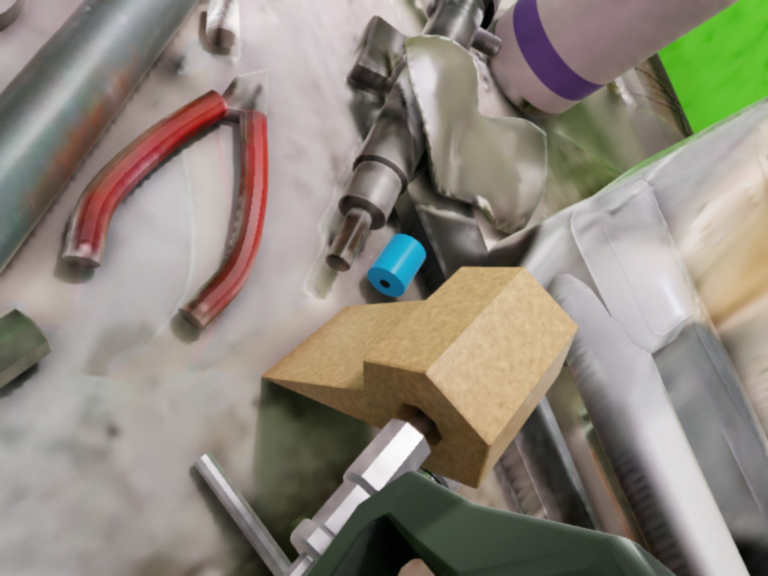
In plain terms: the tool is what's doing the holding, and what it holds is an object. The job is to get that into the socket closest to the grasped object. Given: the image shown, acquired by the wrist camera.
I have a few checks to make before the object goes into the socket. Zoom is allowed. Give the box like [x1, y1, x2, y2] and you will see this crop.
[230, 296, 510, 576]
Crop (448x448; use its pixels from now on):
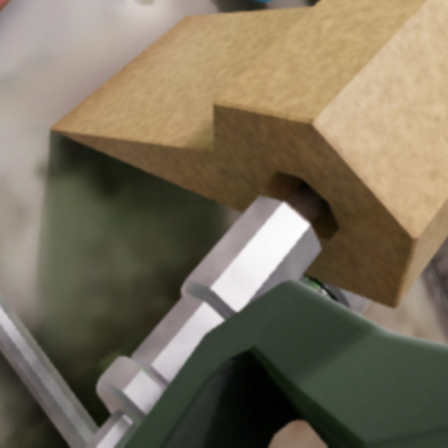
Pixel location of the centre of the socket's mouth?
(302, 205)
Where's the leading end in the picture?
(288, 224)
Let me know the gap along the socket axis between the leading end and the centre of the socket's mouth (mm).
5 mm
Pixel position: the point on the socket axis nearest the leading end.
(280, 230)
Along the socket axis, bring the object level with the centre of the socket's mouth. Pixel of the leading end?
(310, 199)
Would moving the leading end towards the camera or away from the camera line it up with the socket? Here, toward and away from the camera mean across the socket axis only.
away
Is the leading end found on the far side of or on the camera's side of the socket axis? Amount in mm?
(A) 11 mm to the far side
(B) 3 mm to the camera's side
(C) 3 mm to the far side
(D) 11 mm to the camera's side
B
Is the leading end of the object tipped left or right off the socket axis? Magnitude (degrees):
left, 1°
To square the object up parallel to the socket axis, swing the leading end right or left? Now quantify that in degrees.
right, 1°
